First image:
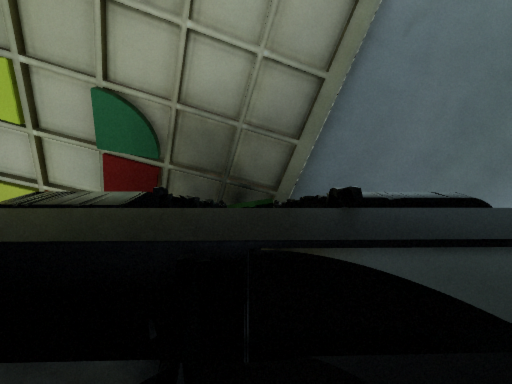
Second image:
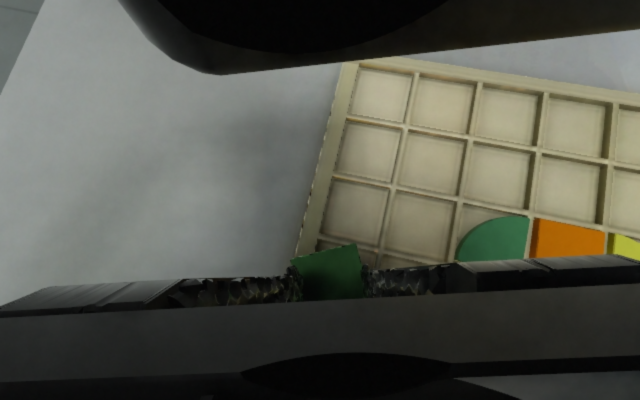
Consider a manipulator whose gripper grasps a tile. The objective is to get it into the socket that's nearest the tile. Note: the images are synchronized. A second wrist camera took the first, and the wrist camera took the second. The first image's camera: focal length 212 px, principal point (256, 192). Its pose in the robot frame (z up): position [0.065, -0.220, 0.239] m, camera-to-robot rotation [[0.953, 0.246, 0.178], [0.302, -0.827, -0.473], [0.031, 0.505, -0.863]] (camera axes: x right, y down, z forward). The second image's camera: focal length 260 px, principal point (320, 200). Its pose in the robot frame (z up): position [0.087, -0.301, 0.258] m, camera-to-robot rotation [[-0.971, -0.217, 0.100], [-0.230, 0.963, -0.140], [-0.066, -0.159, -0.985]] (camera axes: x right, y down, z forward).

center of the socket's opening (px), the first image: (244, 209)
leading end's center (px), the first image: (250, 222)
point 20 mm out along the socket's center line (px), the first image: (243, 233)
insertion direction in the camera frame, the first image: [-0.03, -0.50, 0.86]
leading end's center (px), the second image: (331, 283)
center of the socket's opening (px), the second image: (340, 275)
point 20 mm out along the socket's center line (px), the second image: (340, 282)
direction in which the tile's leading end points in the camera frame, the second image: [0.06, 0.15, 0.99]
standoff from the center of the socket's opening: 13.1 mm
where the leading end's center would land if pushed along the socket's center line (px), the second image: (332, 278)
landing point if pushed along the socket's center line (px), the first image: (250, 208)
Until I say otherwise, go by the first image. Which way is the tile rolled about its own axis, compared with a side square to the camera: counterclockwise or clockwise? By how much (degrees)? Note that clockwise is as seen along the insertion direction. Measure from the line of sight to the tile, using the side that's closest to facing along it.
9.8 deg counterclockwise
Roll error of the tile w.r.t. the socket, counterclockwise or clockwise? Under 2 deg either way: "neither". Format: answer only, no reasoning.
counterclockwise
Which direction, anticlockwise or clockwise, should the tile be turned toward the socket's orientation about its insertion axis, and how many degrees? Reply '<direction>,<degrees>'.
clockwise,27.2
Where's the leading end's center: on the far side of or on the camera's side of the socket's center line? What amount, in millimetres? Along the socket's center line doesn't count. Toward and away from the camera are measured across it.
1.1 mm to the camera's side
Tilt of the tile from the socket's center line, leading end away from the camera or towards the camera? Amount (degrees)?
0.6 deg away
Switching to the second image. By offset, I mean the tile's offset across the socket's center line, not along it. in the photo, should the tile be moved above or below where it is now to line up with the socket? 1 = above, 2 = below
1
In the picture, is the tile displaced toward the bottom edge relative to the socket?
Yes
